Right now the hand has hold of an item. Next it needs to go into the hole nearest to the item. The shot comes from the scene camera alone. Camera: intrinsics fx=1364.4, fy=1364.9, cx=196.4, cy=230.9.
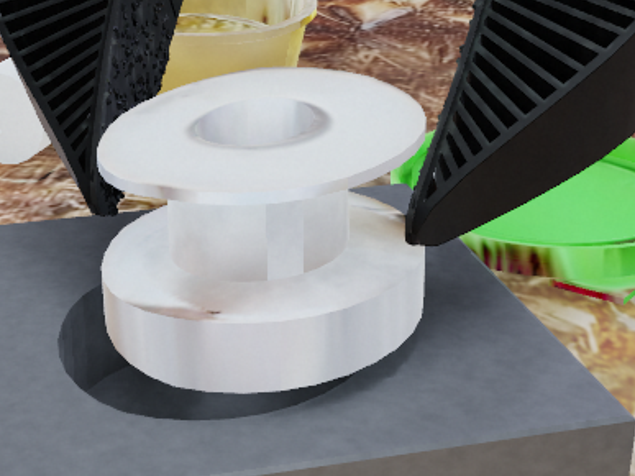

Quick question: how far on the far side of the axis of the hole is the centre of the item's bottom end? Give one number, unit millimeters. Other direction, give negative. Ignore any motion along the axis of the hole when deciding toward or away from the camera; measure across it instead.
-0.3
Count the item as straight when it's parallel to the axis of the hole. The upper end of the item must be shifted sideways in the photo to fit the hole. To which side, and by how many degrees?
Right, 2°
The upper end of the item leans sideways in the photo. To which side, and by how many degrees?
Left, 2°
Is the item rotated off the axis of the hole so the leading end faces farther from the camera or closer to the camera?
Farther
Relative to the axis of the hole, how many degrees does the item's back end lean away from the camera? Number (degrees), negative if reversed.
-2
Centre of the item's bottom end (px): [256, 302]
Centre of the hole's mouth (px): [209, 330]
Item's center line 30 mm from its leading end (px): [251, 128]
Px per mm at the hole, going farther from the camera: 3.0
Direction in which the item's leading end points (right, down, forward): [0.04, 0.90, 0.44]
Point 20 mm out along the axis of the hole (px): [208, 218]
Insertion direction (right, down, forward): [0.01, 0.91, 0.41]
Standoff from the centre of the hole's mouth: 5.4 mm
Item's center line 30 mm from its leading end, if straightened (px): [257, 126]
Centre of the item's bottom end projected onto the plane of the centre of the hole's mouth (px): [256, 331]
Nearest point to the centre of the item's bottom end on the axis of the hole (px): [209, 301]
